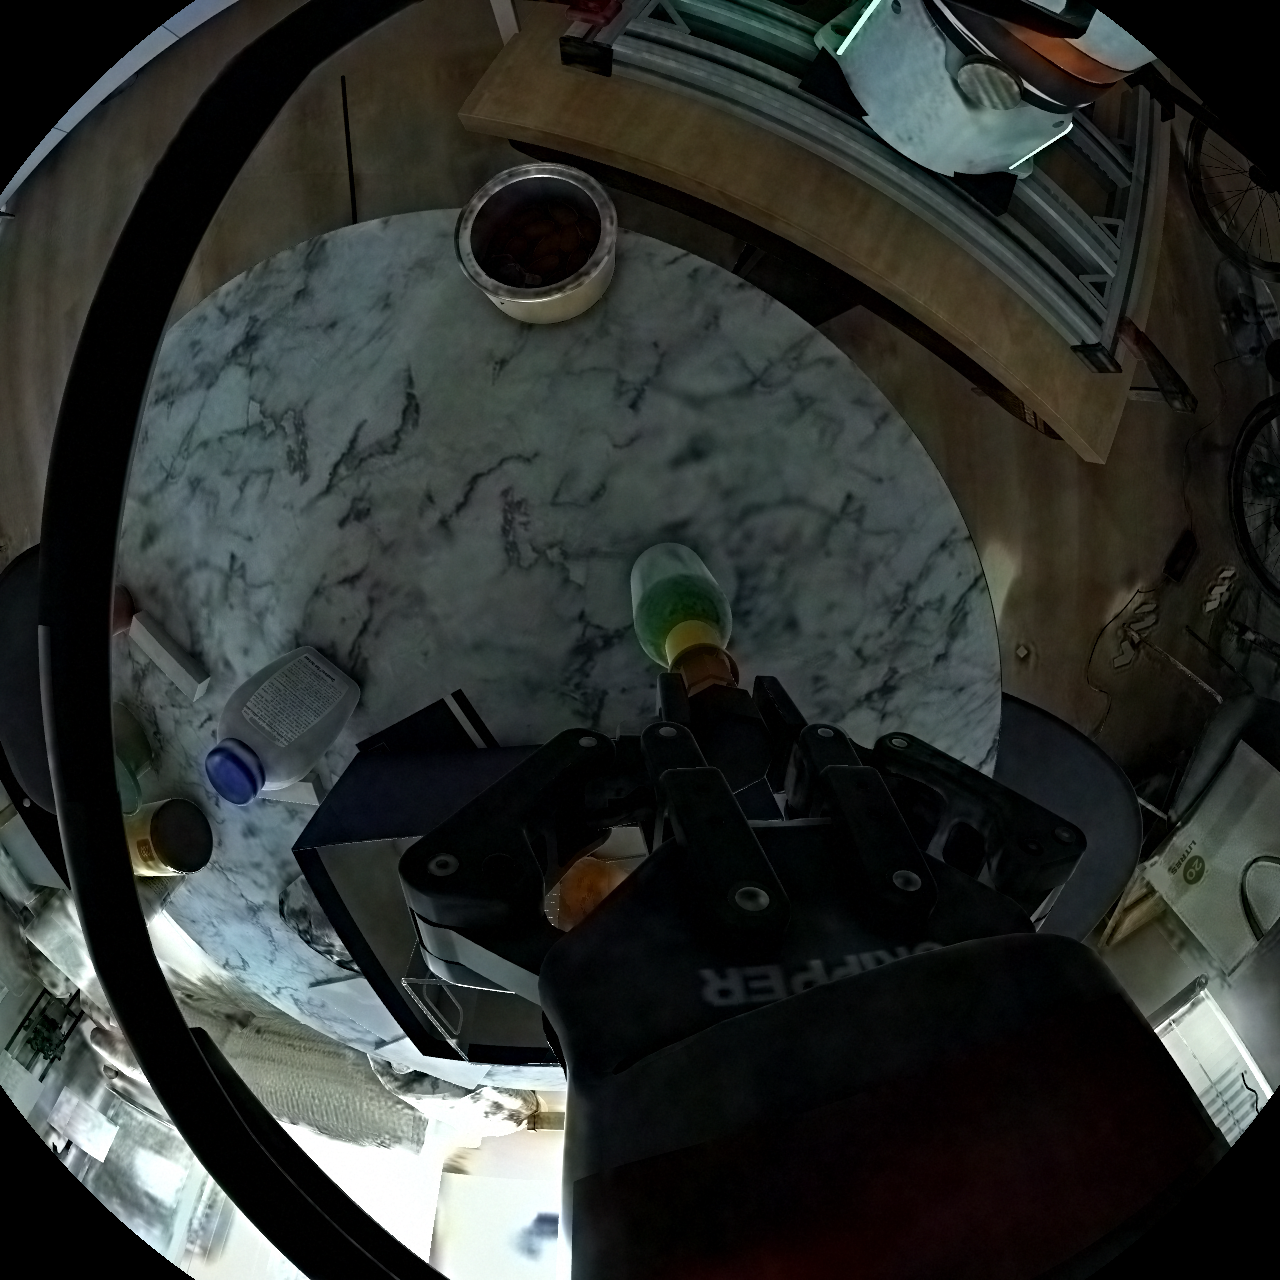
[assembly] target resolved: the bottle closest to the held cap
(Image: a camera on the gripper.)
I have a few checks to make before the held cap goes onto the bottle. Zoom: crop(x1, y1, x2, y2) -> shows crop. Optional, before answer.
crop(630, 630, 780, 780)
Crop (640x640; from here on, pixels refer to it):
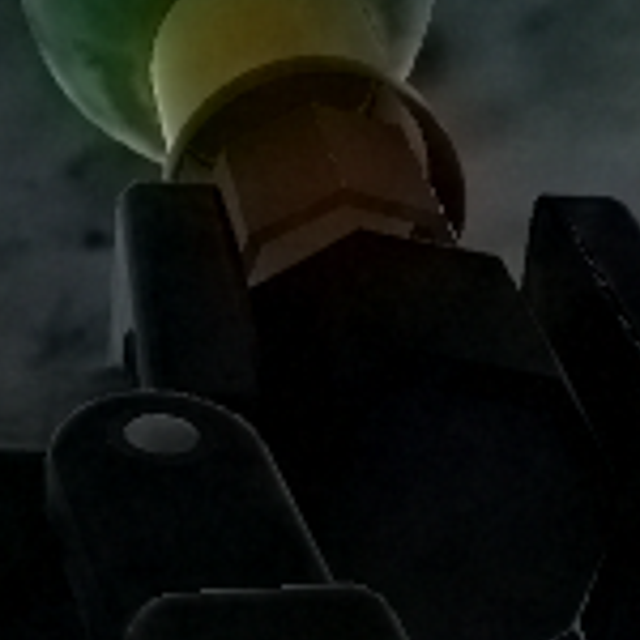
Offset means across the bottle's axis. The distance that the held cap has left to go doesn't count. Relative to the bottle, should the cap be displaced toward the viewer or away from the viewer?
Away from the viewer
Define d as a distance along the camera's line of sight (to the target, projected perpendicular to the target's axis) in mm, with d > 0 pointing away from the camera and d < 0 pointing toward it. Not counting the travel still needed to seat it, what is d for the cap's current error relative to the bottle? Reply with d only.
-4.2
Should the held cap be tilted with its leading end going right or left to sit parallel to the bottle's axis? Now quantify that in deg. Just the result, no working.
0°
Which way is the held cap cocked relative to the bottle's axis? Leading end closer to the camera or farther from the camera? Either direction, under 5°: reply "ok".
ok
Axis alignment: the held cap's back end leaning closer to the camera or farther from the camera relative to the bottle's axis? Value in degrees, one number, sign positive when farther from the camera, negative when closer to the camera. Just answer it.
-1
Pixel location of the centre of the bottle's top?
(349, 312)
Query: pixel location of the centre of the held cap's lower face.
(373, 386)
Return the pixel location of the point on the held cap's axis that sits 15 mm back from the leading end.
(411, 493)
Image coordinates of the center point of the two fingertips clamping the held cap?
(356, 305)
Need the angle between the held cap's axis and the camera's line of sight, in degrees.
30
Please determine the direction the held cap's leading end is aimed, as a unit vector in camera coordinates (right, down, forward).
[-0.04, -0.34, 0.94]
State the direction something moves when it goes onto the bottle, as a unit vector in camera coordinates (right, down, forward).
[-0.04, -0.35, 0.94]
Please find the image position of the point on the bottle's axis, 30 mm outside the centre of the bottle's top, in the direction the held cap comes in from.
(417, 510)
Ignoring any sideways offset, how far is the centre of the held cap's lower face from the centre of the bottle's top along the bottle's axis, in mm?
19.2 mm
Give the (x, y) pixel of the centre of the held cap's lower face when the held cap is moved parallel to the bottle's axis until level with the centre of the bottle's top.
(333, 269)
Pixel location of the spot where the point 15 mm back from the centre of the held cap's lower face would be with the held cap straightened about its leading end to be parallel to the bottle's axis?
(410, 495)
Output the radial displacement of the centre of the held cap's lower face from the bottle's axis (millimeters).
4.2
